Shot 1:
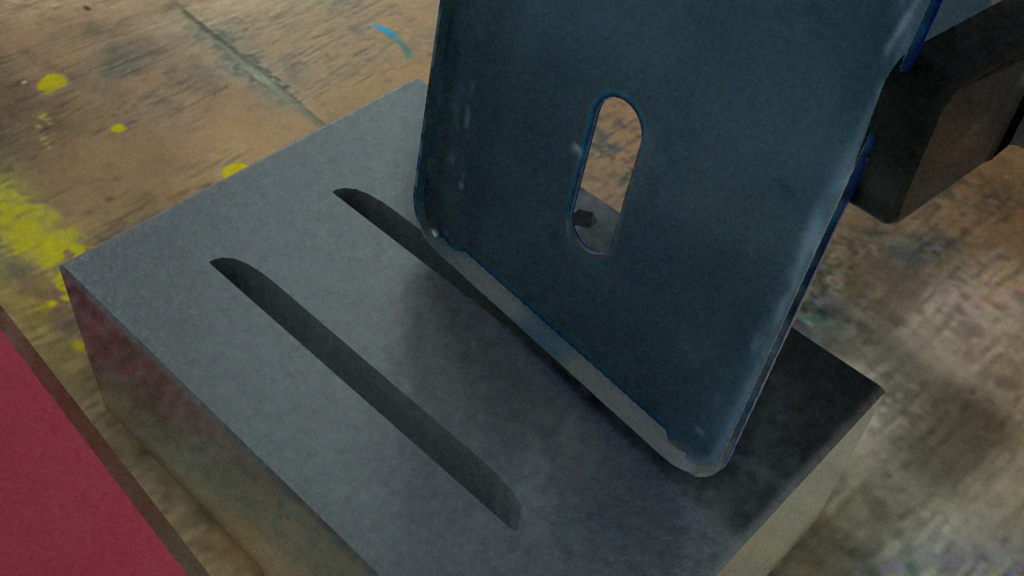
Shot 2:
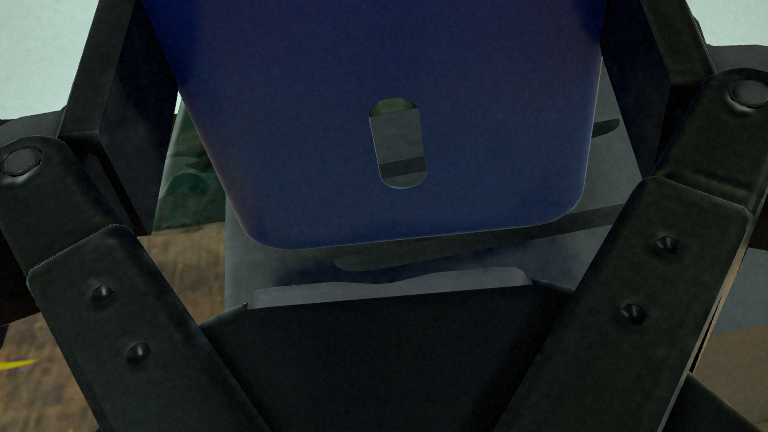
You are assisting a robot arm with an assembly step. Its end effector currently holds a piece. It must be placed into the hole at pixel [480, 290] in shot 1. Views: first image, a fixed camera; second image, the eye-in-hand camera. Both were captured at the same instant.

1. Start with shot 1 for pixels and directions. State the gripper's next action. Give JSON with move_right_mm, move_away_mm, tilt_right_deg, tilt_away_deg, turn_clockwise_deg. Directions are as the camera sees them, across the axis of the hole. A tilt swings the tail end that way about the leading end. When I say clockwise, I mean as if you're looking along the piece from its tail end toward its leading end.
{"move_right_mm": -14.0, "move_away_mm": 14.4, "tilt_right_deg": -5, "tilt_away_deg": -7, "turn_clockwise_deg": -6}
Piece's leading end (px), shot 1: (551, 344)
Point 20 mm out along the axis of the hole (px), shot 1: (487, 213)
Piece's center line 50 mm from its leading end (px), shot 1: (617, 102)
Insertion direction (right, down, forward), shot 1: [-0.08, 0.68, 0.73]
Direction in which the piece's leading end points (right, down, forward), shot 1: [-0.17, 0.75, 0.64]
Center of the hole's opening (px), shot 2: (498, 236)
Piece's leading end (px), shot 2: (413, 234)
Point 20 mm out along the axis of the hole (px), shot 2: (495, 176)
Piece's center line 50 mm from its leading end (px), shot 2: (390, 86)
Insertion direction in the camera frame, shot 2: [0.14, 0.68, 0.72]
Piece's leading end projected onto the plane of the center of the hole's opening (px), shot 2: (415, 244)
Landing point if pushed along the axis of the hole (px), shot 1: (549, 357)
